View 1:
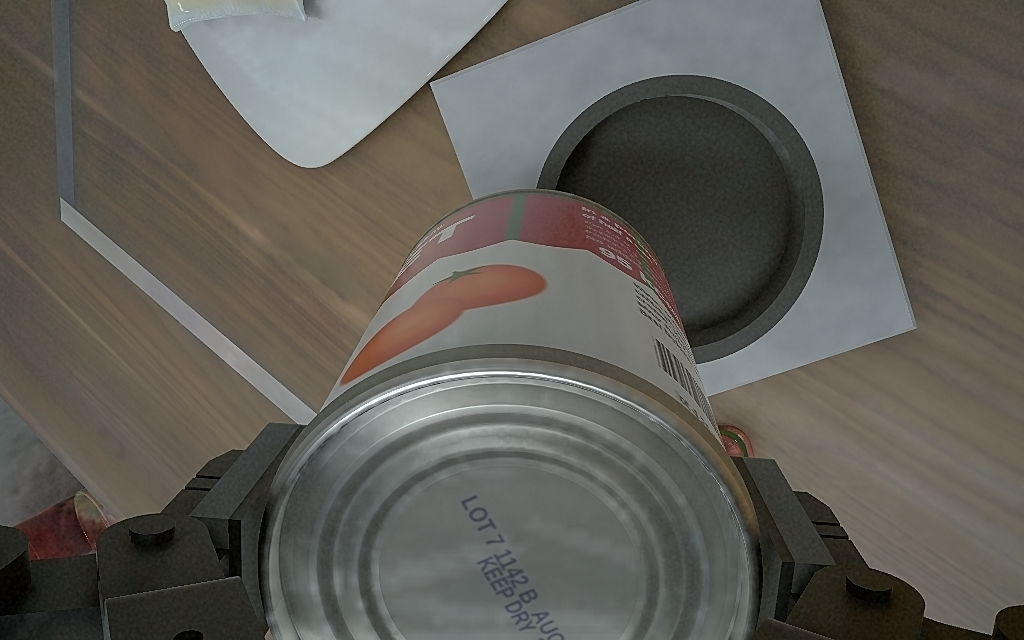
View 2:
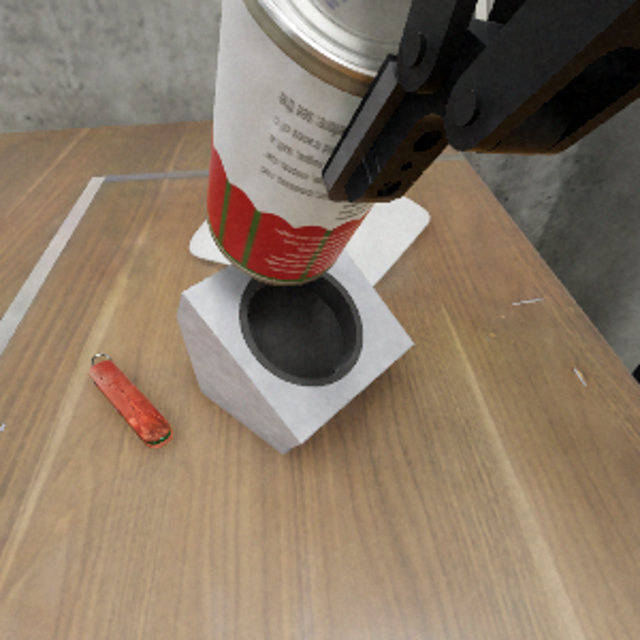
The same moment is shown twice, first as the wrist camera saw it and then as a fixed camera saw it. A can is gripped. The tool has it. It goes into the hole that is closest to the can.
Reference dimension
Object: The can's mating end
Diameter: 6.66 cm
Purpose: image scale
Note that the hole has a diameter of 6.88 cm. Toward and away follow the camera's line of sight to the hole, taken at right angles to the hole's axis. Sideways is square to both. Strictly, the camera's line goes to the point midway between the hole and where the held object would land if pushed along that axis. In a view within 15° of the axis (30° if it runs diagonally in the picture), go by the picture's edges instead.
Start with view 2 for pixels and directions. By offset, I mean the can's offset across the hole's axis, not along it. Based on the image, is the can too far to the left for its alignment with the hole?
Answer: Yes
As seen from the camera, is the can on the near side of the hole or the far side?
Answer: far
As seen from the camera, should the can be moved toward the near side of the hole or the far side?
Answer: near
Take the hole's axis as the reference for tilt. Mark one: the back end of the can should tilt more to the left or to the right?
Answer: right
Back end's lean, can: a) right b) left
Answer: b
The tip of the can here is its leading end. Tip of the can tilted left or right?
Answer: Right
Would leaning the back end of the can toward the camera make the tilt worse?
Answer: Yes
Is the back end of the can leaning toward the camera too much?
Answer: Yes
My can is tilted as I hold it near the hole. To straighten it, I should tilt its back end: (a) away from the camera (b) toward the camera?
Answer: a
